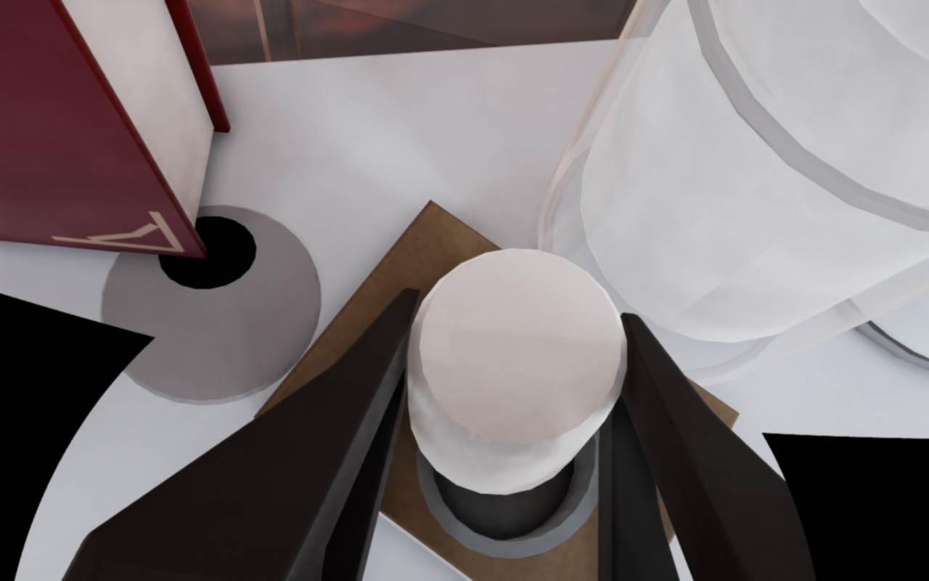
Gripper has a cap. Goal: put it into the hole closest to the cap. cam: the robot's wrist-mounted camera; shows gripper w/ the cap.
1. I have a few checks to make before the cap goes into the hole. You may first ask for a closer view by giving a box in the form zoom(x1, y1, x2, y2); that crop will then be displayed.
zoom(190, 111, 660, 581)
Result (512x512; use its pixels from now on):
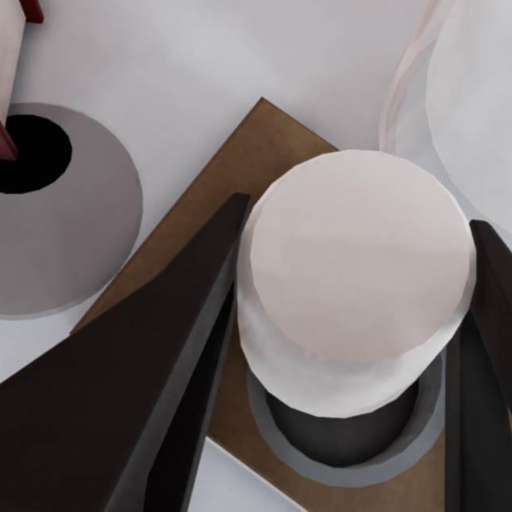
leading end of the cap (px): (338,312)
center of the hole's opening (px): (354,369)
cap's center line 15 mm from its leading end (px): (348,284)
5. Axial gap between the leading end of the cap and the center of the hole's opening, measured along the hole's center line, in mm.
Unclear when looking along the axis: probably 13 to 30 mm. A look from the side would settle it.
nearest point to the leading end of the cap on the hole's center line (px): (375,357)
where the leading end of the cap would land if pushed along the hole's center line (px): (321,329)
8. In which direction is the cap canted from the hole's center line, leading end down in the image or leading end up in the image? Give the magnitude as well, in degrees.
7 deg down
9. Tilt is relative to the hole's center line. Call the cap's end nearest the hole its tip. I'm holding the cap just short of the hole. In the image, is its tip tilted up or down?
Down
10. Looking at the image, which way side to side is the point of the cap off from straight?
Right
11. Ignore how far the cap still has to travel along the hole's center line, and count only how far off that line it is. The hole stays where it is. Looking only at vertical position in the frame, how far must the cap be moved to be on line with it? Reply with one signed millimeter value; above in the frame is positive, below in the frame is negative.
-7.9 mm
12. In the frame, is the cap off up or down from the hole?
up
